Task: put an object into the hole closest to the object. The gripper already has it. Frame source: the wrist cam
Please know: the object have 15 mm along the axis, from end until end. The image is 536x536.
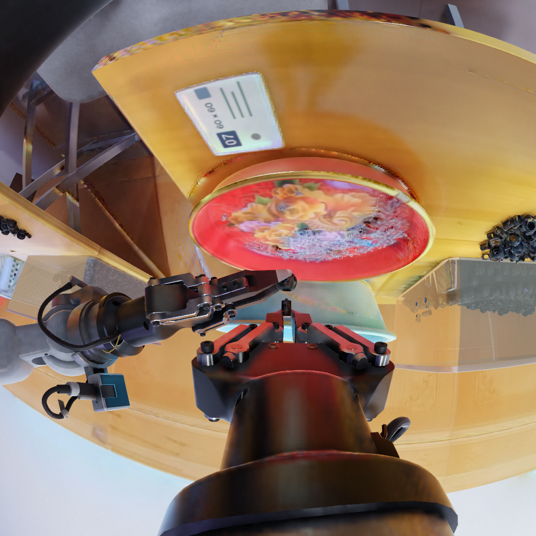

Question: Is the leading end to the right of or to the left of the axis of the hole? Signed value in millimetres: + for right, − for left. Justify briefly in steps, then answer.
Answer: Leading end at [286, 298], hole at [285, 290]
Gap along the axis ≈ 6.3 mm
Pushed straight in, it lands at [287, 291]
Its miss has a component of 1.1 px right
Scale that way ≈ 1.19 px/mm
Offset = 1.1 / 1.19 = 0.9 mm
=> 0.9
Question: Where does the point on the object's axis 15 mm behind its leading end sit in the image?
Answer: [286, 316]
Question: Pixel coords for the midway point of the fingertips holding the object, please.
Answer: [286, 311]
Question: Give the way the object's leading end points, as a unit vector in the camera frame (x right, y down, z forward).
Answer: [0.02, -0.95, 0.31]
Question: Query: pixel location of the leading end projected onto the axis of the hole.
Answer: [285, 297]
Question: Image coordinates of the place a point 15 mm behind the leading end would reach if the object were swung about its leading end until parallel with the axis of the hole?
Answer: [285, 316]
